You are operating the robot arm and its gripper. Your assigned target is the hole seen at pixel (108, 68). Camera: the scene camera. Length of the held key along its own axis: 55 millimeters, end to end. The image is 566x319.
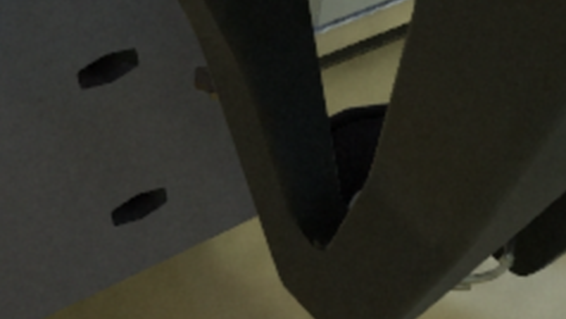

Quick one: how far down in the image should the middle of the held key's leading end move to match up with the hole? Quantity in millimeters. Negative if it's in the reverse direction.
3.0
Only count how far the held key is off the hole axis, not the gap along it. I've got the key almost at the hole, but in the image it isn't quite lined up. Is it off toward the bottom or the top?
top
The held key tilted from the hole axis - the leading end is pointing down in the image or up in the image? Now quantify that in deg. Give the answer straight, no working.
Up, 10°
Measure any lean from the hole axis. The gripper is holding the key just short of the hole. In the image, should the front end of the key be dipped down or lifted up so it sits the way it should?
down
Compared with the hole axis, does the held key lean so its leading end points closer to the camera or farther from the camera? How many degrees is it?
Closer, 7°
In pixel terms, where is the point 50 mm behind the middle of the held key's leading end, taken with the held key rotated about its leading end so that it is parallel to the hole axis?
[480, 147]
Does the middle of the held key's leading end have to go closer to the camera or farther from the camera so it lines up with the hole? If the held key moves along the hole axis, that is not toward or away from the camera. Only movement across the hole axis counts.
Closer
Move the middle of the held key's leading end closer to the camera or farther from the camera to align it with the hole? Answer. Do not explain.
Closer
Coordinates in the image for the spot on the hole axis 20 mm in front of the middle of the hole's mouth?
[183, 92]
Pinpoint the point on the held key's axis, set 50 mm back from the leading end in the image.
[477, 234]
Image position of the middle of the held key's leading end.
[196, 71]
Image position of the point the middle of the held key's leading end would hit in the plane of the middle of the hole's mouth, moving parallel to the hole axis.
[170, 64]
